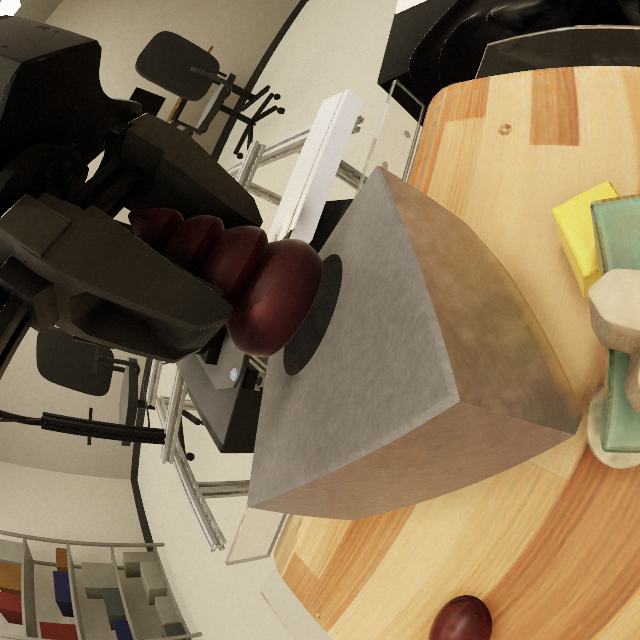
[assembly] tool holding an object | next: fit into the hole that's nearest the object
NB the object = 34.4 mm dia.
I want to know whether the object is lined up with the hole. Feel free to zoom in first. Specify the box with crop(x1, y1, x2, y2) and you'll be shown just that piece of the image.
crop(20, 150, 340, 470)
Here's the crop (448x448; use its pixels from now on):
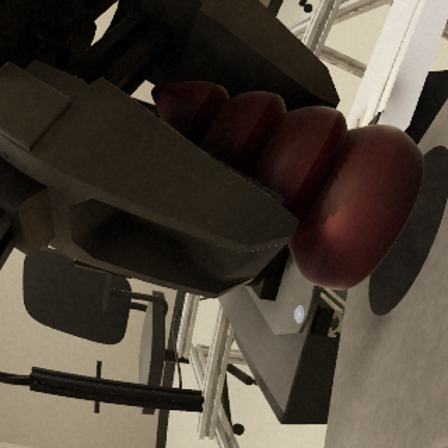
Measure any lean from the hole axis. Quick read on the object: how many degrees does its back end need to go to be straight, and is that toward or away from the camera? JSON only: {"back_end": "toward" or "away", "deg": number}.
{"back_end": "away", "deg": 5}
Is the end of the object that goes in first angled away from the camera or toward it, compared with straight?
away
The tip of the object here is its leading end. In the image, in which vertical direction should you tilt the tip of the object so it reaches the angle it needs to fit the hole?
Up
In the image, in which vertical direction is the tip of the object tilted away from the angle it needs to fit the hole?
Down
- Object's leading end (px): [384, 222]
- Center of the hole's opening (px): [405, 228]
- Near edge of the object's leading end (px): [409, 233]
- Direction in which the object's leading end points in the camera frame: [0.80, 0.46, 0.39]
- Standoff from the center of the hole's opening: 5 mm
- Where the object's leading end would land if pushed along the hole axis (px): [404, 230]
